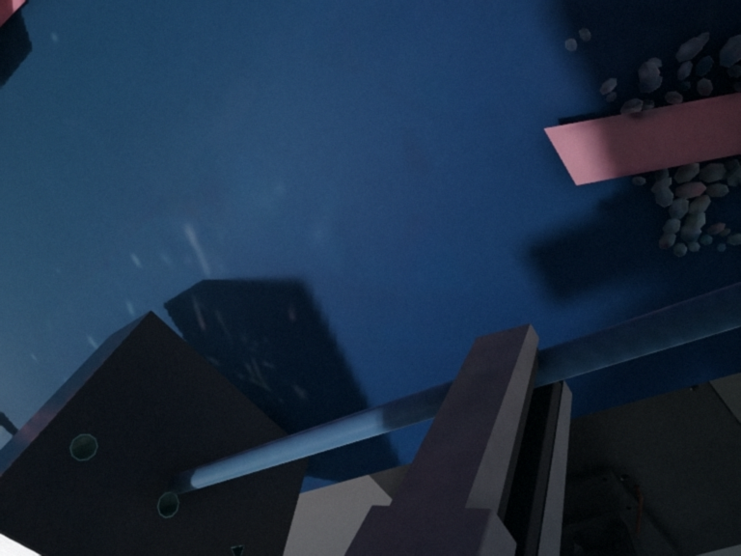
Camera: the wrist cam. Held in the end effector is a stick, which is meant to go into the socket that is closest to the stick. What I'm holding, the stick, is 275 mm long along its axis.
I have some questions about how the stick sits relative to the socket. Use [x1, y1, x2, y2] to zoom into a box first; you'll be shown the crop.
[150, 440, 250, 540]
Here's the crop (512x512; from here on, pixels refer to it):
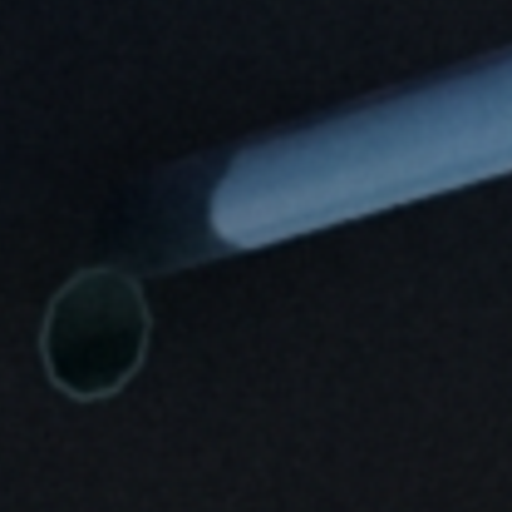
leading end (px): [139, 227]
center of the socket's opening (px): [96, 332]
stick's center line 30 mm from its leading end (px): [396, 144]
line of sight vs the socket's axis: 35°
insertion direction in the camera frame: [-0.82, 0.41, 0.40]
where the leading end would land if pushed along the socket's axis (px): [116, 235]
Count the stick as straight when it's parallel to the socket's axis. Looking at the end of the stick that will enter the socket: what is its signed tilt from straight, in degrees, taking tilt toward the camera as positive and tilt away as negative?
-5°
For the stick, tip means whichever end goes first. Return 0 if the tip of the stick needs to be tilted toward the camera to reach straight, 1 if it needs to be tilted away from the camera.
0
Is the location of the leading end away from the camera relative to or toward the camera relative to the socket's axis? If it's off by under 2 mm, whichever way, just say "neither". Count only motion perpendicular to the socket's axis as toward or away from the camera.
away
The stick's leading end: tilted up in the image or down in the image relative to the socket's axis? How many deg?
up, 1°
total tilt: 5°
